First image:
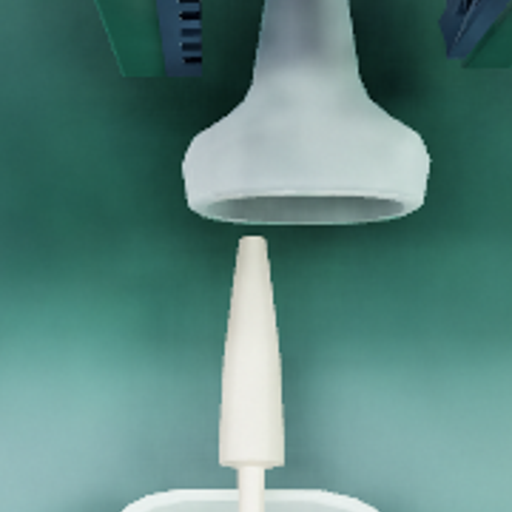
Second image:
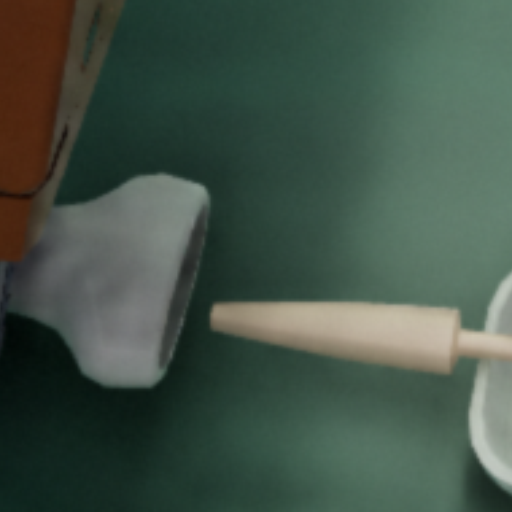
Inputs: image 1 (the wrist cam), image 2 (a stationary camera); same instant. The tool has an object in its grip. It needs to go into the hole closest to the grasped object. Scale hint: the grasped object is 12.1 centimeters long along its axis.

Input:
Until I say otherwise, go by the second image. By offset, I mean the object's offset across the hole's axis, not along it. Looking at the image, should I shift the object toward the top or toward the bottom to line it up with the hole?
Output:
Shift it toward the top of the image.

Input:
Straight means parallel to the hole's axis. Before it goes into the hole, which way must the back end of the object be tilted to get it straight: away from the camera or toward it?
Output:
The back end must be tilted 3° away from the camera.

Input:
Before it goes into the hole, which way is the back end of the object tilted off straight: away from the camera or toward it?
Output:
The back end is tilted 3° toward the camera.

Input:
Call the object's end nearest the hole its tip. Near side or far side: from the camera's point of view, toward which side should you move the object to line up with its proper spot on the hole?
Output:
Far side

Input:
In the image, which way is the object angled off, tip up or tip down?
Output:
Tip down

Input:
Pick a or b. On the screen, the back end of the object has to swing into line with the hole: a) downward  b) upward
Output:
a
